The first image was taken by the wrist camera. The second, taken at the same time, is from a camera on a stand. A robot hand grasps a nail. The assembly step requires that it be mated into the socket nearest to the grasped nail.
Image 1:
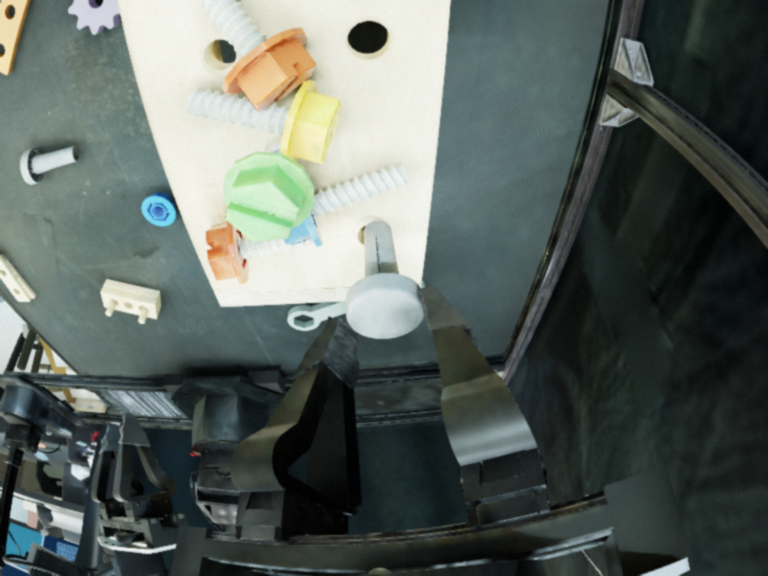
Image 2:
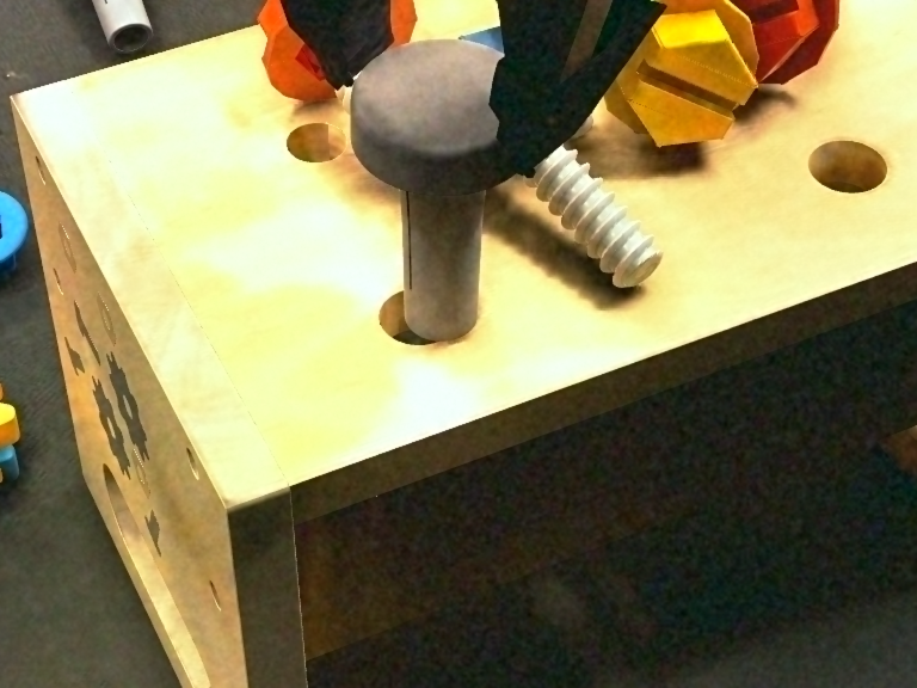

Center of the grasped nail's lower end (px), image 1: [377, 231]
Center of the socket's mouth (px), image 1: [372, 235]
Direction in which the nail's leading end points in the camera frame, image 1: [-0.07, -0.74, 0.67]
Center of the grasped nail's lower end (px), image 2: [441, 316]
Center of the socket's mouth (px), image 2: [419, 315]
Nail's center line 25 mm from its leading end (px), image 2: [442, 219]
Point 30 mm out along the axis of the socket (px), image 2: [417, 200]
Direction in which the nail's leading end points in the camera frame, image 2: [-0.01, 0.70, 0.72]
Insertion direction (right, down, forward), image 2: [0.00, 0.69, 0.73]
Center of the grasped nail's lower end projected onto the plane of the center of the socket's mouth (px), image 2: [441, 318]
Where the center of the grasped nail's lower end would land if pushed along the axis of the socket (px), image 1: [377, 230]
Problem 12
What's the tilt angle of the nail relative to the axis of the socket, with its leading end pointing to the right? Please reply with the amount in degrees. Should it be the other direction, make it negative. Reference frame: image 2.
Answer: -0.5
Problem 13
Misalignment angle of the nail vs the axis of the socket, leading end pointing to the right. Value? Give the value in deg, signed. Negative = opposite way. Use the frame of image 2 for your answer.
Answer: -0.5
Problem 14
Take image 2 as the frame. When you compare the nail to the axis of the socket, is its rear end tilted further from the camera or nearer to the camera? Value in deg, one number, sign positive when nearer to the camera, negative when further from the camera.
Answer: -0.8
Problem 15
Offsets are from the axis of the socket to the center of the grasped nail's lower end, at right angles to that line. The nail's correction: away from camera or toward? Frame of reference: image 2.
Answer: Away from the camera.
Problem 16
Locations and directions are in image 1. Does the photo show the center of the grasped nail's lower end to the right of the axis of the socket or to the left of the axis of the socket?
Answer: Right
